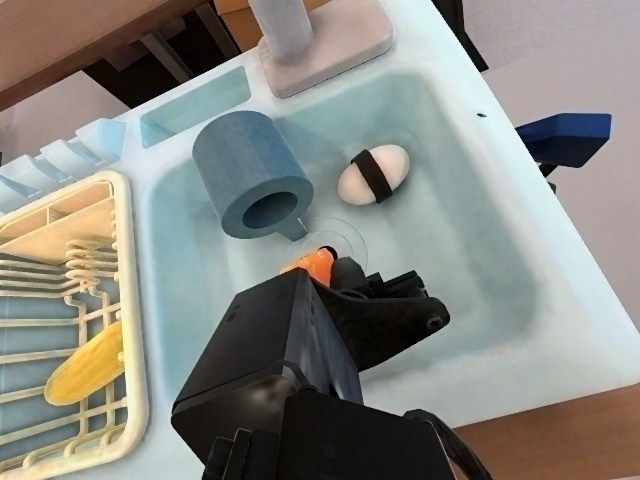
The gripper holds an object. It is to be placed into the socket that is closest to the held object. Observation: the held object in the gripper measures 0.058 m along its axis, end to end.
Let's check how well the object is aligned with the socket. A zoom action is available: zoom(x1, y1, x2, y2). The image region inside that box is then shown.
zoom(220, 150, 360, 290)
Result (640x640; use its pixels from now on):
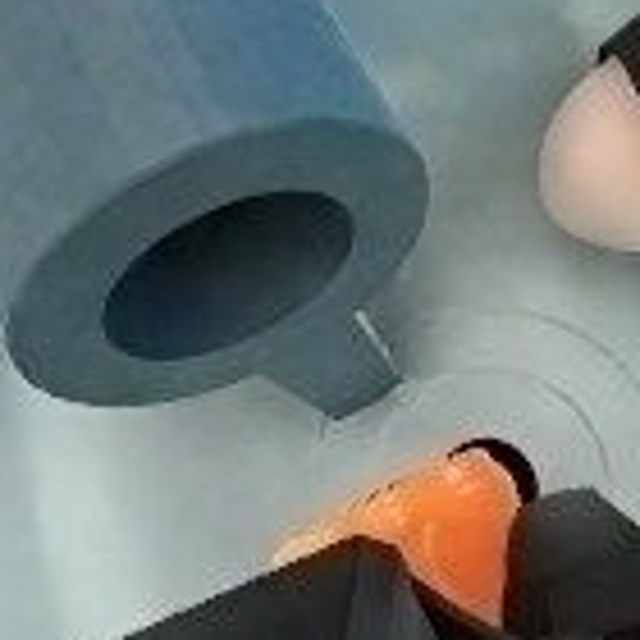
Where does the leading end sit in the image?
(374, 496)
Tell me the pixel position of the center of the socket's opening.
(232, 280)
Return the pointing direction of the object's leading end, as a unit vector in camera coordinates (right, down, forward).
[-0.47, -0.88, 0.07]
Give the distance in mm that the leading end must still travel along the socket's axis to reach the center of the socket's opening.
33.1 mm
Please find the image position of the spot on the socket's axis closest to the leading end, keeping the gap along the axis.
(342, 494)
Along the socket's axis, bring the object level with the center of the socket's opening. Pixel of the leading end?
(266, 289)
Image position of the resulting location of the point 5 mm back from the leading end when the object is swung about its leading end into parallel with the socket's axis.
(392, 529)
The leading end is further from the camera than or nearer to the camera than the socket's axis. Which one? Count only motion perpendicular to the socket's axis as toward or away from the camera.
further
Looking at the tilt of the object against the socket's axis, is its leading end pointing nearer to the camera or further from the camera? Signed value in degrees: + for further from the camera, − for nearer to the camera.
-16
